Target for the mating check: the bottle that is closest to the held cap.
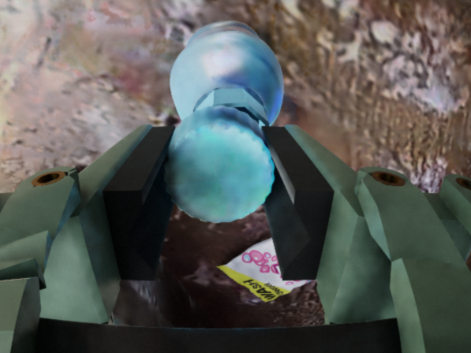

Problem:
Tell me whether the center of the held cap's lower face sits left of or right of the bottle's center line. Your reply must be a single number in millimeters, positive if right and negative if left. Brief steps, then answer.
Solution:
Leading end at (218, 151), bottle at (231, 138)
Gap along the axis ≈ 3.5 mm
Pushed straight on, it lands at (218, 146)
Its miss has a component of 13.4 px left
Scale that way ≈ 3.02 px/mm
Offset = 13.4 / 3.02 = 4.4 mm
=> -4.4
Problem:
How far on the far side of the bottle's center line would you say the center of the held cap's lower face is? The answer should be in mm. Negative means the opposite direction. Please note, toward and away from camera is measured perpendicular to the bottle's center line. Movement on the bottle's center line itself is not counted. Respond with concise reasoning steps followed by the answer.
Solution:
Leading end at (218, 151), bottle at (231, 138)
Gap along the axis ≈ 3.5 mm
Pushed straight on, it lands at (218, 146)
Its miss has a component of 7.6 px away from the camera
Scale that way ≈ 2.67 px/mm
Offset = 7.6 / 2.67 = 2.8 mm
=> 2.8
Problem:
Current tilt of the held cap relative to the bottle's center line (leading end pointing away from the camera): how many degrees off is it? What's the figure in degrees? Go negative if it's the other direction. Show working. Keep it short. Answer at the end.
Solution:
Leading end at (218, 151)
10 mm back along its center line: (218, 164)
If it were straight, that would be at (218, 167)
The difference has a component of 2.7 px toward the camera
At about 2.87 px/mm, that's 2.7 / 2.87 = 0.9 mm
Its tail end leans asin(0.9 / 10) = 5° that way, so its leading end points away from the camera
=> 5
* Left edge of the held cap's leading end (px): (170, 154)
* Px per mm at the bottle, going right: 3.0
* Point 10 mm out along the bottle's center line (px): (233, 152)
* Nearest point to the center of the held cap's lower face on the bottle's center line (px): (232, 143)
